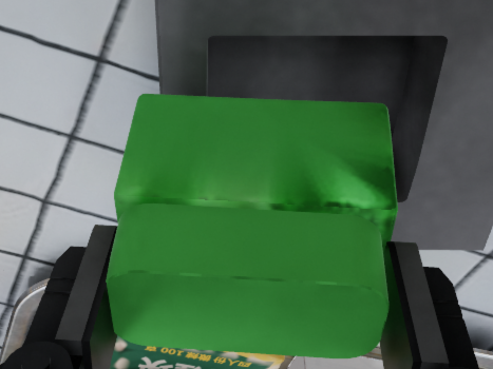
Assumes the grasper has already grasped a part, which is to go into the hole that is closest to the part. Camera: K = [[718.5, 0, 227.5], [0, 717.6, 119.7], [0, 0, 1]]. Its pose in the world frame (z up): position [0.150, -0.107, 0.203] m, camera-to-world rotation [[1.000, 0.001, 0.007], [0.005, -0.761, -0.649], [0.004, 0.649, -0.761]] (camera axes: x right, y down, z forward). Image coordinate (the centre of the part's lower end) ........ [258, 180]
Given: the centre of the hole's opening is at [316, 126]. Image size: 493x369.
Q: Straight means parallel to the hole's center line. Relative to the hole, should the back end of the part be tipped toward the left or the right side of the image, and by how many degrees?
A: Toward the right side, 4 degrees
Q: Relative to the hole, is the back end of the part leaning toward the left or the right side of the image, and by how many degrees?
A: Toward the left side, 4 degrees
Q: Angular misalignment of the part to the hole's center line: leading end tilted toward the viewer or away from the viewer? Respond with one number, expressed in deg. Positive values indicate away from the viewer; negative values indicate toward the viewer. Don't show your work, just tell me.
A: -1
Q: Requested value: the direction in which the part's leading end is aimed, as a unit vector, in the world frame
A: [0.07, 0.02, -1.00]
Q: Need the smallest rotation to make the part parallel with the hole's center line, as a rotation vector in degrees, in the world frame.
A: [-1, 4, 0]
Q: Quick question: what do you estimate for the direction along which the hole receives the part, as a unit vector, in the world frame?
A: [0.00, 0.00, -1.00]
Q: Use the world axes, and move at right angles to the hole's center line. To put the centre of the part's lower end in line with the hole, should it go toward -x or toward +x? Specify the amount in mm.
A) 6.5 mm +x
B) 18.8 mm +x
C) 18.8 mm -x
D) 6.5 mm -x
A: B
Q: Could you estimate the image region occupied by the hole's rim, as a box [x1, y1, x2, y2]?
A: [205, 33, 451, 202]
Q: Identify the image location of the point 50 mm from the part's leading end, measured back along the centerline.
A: [250, 336]
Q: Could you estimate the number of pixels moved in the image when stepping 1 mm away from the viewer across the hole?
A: 2.4
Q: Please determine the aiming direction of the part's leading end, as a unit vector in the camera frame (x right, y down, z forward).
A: [0.07, -0.66, 0.75]
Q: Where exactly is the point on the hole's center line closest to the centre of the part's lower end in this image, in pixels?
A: [324, 179]
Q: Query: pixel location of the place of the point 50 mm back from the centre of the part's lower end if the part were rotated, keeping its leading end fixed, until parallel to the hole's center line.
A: [266, 334]
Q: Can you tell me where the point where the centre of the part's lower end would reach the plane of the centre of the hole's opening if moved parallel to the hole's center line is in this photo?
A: [255, 126]
